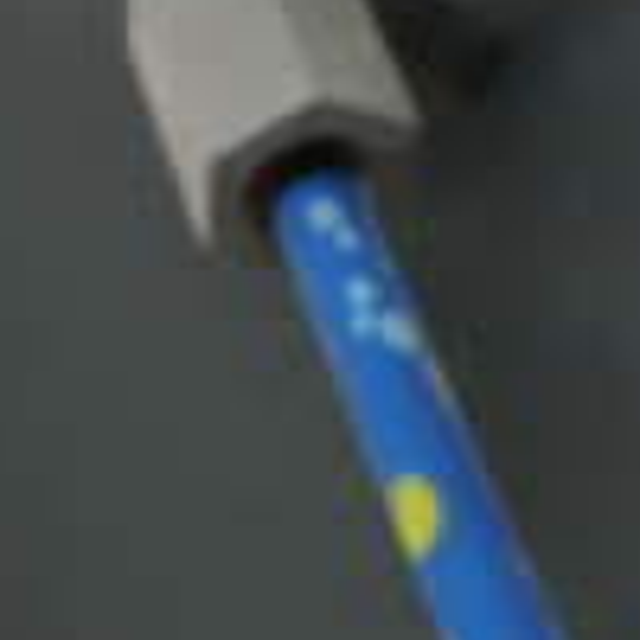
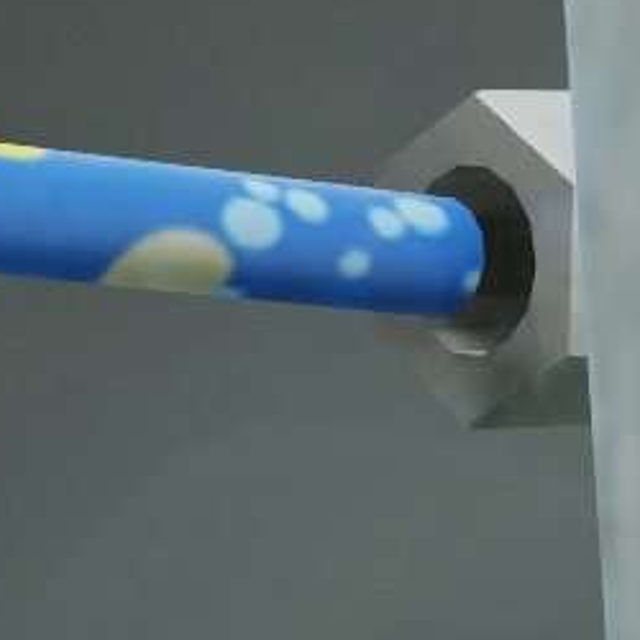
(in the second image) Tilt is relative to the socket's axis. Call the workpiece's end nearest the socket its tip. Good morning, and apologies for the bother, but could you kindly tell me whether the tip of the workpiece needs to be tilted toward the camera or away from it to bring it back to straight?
Toward
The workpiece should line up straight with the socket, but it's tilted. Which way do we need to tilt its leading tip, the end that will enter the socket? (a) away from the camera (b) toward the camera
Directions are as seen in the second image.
b
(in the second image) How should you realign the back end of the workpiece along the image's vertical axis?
Tilt it down
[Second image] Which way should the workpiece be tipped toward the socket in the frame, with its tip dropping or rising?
rising
